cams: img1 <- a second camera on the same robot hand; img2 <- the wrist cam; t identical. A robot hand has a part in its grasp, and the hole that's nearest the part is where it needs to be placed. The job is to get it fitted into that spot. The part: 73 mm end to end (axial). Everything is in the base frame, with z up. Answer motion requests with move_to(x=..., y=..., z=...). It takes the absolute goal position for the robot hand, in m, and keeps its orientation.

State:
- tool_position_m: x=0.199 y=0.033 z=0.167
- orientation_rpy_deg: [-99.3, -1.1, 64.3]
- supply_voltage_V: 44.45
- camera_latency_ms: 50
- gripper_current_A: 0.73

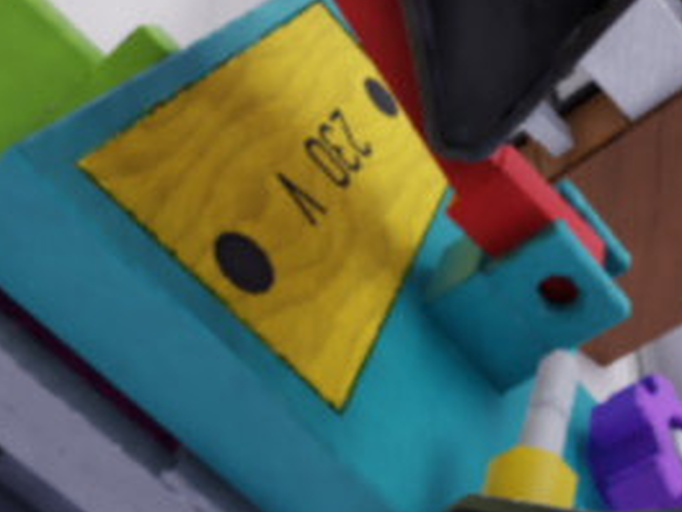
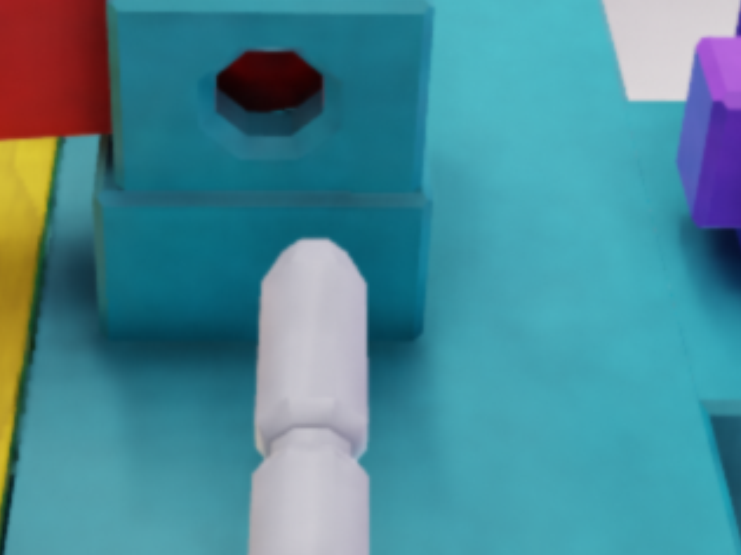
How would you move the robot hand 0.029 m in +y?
move_to(x=0.199, y=0.062, z=0.167)
